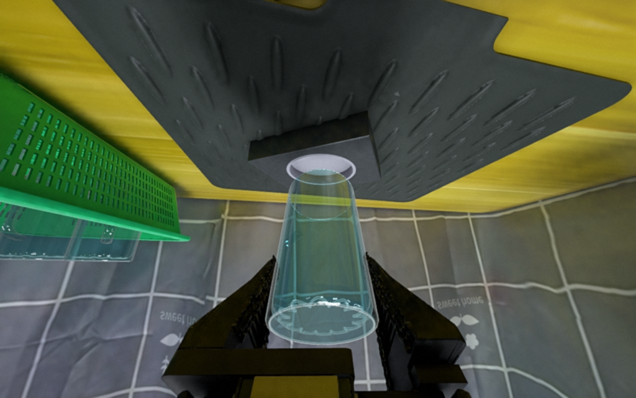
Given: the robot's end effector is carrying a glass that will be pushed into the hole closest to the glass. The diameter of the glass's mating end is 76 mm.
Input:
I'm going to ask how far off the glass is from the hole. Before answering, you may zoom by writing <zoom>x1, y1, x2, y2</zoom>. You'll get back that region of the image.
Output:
<zoom>200, 110, 440, 350</zoom>
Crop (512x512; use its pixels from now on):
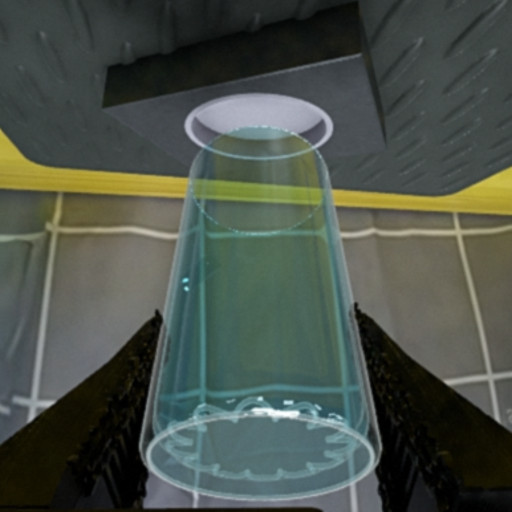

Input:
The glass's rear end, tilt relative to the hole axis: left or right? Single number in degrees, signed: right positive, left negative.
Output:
1

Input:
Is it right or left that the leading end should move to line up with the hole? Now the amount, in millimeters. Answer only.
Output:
1 mm left

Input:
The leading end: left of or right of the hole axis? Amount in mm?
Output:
1 mm right

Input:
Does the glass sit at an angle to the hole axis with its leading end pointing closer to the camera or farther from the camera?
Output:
farther

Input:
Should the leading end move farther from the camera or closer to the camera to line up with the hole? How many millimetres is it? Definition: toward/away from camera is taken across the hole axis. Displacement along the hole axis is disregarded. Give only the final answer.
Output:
1 mm farther
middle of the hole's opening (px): [258, 131]
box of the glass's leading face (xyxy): [189, 124, 328, 235]
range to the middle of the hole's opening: 24.2 cm
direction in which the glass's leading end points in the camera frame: [0.01, -0.63, 0.78]
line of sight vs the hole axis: 64°
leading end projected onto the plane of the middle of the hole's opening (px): [259, 131]
